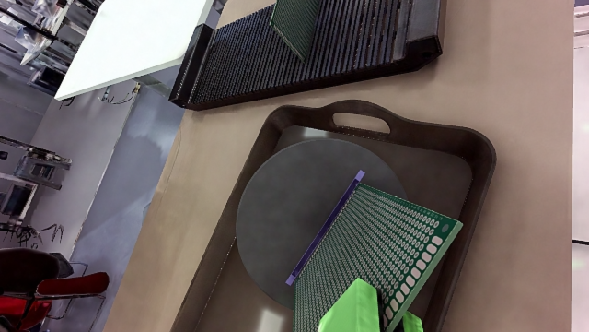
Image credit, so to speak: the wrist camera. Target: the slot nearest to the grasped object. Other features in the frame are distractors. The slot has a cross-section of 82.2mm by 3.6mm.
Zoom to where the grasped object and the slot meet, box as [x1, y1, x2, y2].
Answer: [240, 130, 420, 310]
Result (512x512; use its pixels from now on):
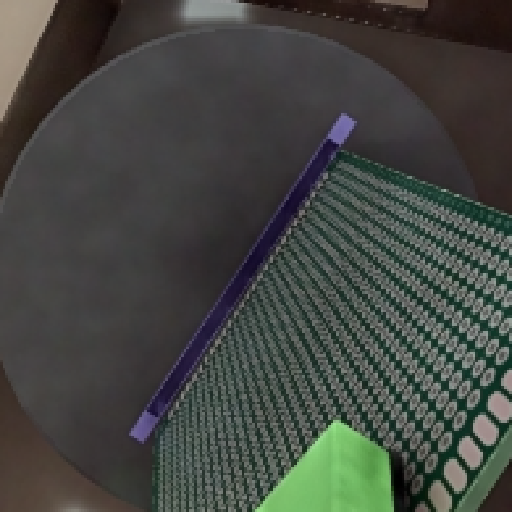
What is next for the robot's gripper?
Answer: Swing the grasped object's rear end 4° right, pivoting on its leading end. Shift the grasped object 0.001 m toward the top of the picture. Then push it straight in.
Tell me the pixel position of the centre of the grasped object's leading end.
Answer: (249, 293)
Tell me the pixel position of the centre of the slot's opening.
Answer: (243, 277)
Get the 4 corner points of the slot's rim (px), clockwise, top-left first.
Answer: (327, 137), (339, 145), (158, 418), (146, 410)
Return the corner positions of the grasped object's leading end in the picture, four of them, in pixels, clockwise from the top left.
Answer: (338, 149), (344, 153), (160, 436), (155, 432)
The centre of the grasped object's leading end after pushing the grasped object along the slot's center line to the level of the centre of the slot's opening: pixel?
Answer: (240, 281)
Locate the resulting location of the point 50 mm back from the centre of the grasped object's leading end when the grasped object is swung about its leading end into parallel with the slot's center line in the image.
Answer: (298, 366)
